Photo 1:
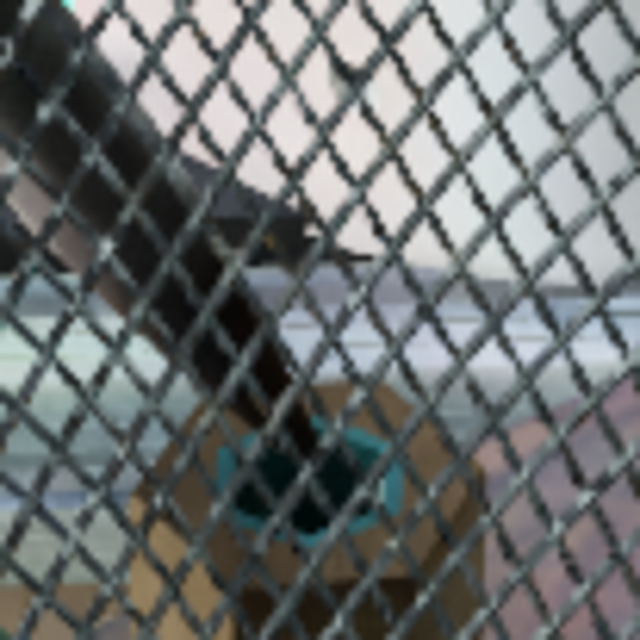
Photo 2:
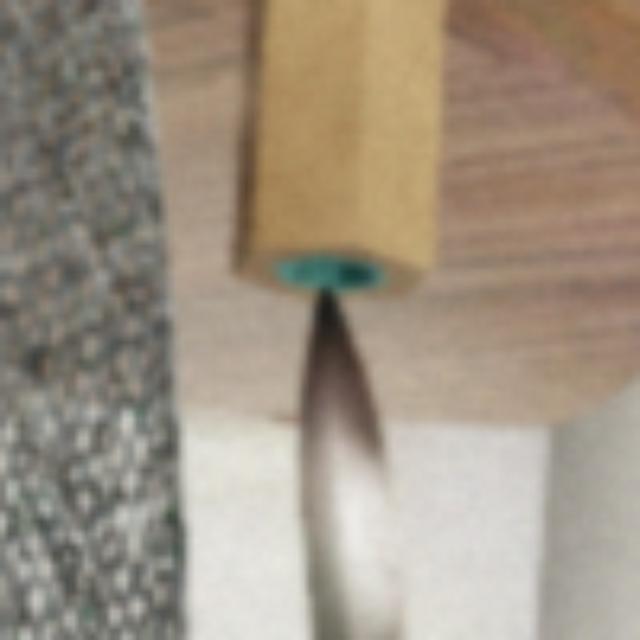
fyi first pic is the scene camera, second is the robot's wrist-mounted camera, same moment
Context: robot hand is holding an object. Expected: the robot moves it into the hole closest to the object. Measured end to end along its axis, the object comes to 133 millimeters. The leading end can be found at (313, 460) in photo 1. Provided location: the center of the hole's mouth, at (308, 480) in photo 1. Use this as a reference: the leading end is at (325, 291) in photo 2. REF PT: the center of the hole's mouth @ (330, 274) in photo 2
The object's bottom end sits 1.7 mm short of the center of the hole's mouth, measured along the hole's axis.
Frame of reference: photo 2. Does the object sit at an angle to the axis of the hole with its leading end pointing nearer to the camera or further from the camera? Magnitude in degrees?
Further, 28°

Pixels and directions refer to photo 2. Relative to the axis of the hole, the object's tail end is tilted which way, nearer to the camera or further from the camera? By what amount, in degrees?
Nearer, 28°

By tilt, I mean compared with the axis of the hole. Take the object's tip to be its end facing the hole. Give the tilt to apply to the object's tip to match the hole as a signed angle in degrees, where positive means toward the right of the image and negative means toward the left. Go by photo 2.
+6°

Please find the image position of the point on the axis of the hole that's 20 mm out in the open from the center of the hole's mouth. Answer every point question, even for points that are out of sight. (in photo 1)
(307, 199)

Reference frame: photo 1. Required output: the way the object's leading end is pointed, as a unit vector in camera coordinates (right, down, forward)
[0.42, 0.67, 0.61]

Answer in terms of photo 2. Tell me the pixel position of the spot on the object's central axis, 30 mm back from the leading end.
(349, 524)

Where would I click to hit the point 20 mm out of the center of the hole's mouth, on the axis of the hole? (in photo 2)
(319, 471)

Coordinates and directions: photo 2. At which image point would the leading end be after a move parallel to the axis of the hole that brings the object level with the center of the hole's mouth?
(326, 274)

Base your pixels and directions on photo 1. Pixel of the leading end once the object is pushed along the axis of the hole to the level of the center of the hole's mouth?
(313, 483)
